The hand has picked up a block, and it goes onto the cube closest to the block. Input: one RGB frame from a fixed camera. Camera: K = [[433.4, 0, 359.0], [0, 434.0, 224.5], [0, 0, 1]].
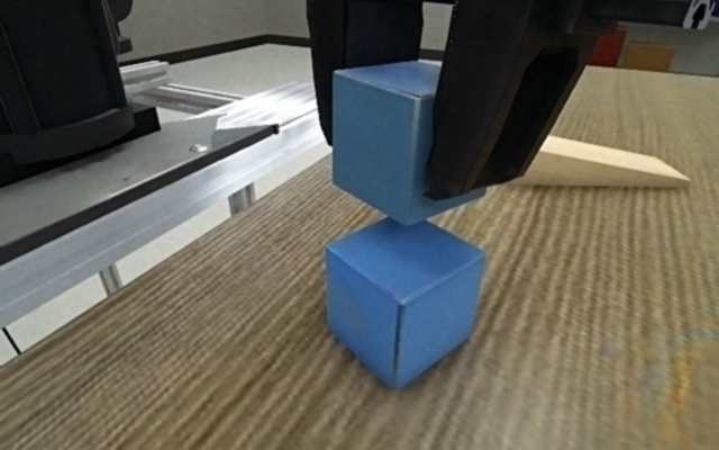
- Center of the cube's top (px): [404, 247]
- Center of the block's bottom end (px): [407, 189]
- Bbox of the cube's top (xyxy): [320, 207, 490, 304]
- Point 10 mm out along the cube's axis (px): [406, 213]
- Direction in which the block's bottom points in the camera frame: [-0.04, 0.86, 0.50]
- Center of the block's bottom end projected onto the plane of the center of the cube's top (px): [405, 219]
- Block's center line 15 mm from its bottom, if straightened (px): [411, 135]

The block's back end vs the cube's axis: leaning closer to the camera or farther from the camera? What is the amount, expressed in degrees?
1° farther

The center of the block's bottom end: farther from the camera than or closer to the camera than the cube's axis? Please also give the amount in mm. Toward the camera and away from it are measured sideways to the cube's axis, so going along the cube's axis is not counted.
14.0 mm farther

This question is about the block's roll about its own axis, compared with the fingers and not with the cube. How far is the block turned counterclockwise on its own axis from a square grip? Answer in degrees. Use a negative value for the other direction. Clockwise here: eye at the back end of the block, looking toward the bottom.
0

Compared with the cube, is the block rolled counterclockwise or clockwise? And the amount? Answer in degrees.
0°
